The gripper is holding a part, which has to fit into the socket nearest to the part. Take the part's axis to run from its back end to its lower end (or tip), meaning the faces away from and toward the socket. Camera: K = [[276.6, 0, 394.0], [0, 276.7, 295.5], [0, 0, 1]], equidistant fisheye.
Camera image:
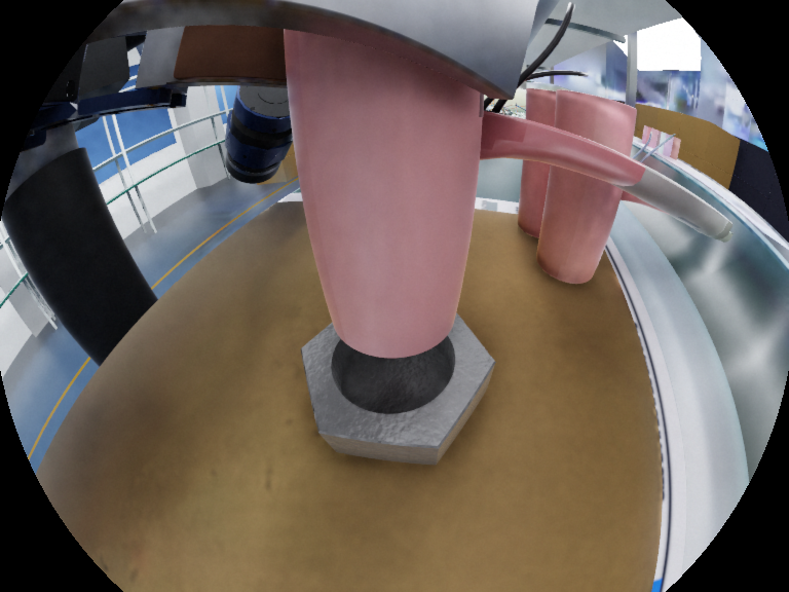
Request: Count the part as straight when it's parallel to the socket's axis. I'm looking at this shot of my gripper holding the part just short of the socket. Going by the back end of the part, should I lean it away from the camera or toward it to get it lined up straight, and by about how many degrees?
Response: Toward the camera, 2°
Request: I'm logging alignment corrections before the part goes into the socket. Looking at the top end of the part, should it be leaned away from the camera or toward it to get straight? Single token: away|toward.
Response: toward
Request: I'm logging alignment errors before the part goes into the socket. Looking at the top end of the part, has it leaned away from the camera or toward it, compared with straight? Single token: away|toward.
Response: away
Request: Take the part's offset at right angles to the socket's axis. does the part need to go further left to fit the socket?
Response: yes
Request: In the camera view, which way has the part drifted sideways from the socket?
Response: To the right
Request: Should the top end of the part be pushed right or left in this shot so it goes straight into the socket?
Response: Left.
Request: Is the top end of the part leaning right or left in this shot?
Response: Right.
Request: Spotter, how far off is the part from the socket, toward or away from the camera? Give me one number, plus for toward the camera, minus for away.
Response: -8.2 mm
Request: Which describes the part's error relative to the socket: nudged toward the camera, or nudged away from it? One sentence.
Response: It's nudged away from the camera.
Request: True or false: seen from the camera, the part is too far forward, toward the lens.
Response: False
